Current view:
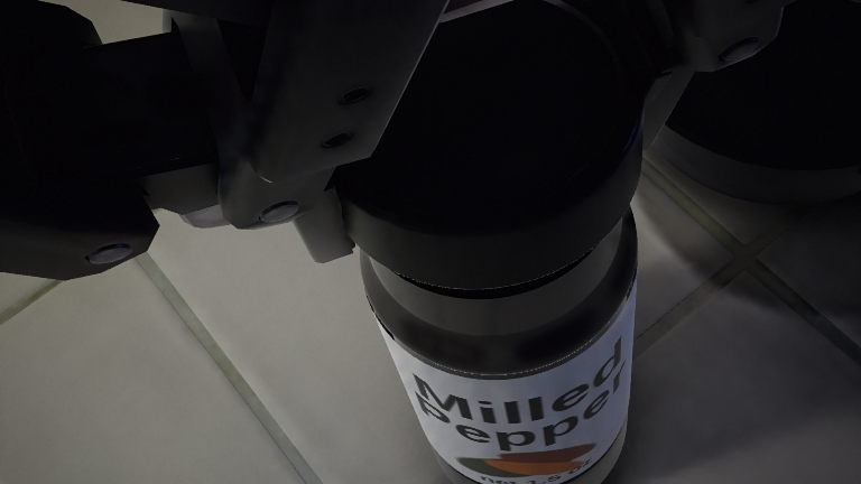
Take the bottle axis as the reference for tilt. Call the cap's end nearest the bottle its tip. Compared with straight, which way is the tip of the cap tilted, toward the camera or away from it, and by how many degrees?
Toward the camera, 6°
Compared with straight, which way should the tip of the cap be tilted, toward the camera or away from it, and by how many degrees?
Away from the camera, 6°
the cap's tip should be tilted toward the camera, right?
no
